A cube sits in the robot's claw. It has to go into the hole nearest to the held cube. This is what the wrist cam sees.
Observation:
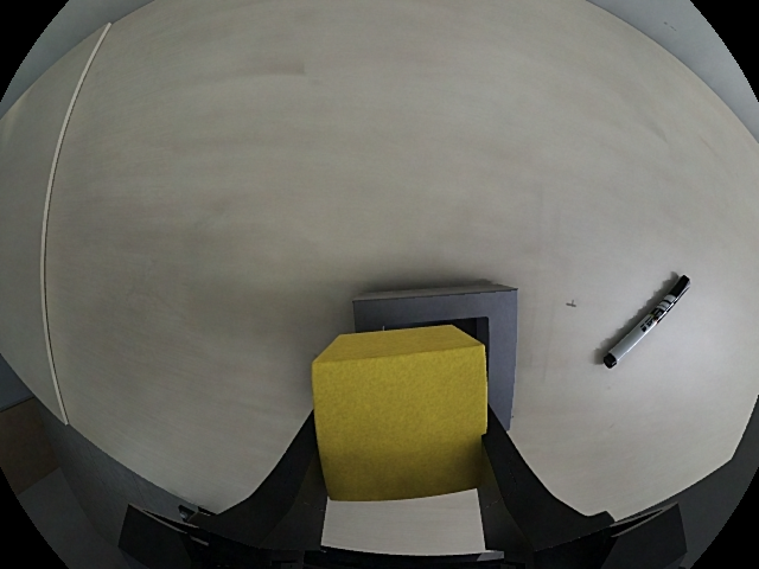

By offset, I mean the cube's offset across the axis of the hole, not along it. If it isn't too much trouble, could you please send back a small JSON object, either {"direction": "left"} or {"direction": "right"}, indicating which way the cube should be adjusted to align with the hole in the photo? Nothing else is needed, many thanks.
{"direction": "right"}
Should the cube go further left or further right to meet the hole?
right
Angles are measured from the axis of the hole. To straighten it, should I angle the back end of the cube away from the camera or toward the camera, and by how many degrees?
Away from the camera, 5.2 degrees
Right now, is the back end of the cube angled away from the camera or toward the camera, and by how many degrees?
Toward the camera, 5.2 degrees
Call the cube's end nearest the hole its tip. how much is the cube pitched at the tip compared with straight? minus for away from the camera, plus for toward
-5.2°
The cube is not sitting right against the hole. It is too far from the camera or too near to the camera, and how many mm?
Too near to the camera, by 8 mm.
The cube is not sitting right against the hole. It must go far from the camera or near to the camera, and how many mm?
Far from the camera, by 8 mm.
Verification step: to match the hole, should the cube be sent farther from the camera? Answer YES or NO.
YES
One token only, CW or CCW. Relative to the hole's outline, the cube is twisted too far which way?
CCW
